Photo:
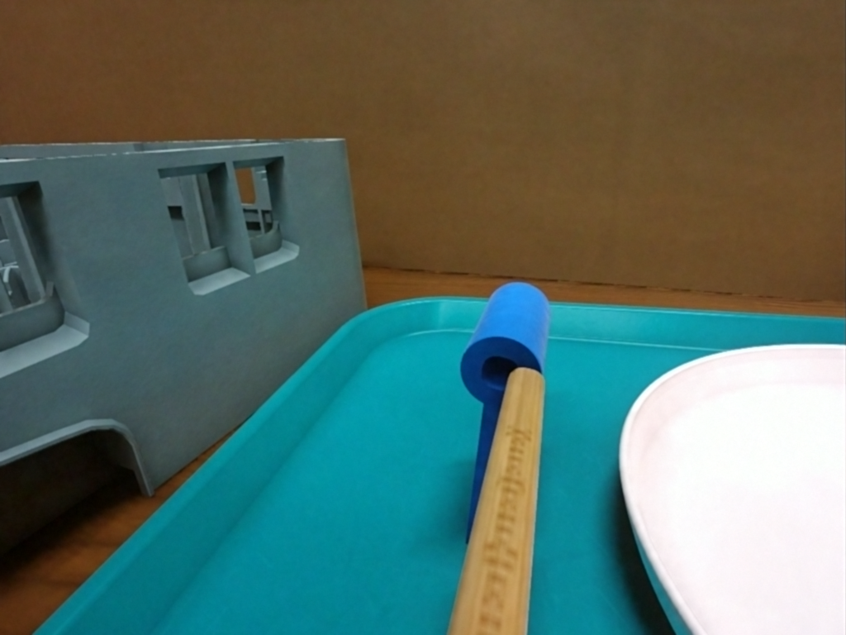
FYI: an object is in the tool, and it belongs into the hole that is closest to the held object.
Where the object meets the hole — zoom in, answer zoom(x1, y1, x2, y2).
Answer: zoom(430, 290, 590, 450)
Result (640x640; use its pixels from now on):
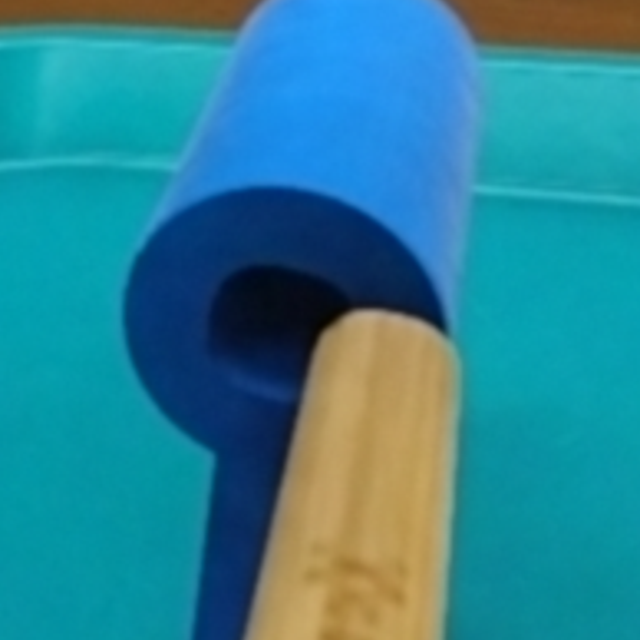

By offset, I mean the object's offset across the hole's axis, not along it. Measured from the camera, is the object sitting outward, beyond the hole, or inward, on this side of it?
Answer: Inward

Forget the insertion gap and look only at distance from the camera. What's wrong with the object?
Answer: Too close to the camera.

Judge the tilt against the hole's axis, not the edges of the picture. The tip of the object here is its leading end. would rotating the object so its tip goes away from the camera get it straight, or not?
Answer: no

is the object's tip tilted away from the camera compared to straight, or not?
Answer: yes

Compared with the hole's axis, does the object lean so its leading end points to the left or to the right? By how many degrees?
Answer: 0.8 deg left

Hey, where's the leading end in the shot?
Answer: (385, 368)

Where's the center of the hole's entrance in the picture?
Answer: (281, 334)

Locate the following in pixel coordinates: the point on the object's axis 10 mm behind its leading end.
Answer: (368, 473)

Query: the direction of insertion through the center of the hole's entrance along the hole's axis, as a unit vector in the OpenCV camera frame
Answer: [0.28, -0.37, 0.89]

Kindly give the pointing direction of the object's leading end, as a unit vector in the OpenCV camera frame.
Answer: [0.27, -0.34, 0.90]

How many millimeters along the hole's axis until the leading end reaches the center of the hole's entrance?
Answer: 8 mm

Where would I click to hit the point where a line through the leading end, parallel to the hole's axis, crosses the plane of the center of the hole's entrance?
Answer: (399, 294)
